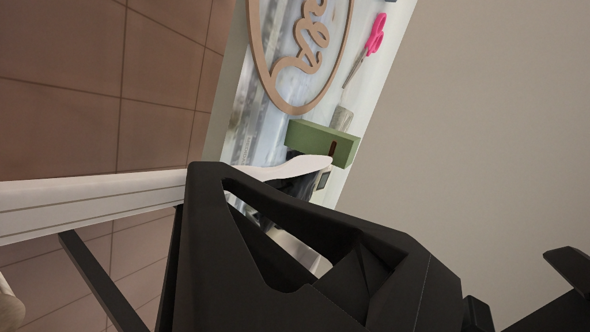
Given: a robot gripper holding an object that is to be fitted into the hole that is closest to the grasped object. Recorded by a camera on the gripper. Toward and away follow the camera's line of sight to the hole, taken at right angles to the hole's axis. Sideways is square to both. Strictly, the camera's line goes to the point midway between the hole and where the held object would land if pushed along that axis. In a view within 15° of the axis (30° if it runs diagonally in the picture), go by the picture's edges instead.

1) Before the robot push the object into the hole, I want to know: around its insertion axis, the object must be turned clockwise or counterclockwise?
Counterclockwise
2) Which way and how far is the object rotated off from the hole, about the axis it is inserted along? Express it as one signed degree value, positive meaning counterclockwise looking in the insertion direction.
-13°
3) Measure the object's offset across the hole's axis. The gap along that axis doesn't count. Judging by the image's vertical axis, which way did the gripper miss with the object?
Down
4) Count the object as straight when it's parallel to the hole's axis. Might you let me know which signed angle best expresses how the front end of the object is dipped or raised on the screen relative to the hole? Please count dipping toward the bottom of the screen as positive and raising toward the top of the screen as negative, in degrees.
+9°
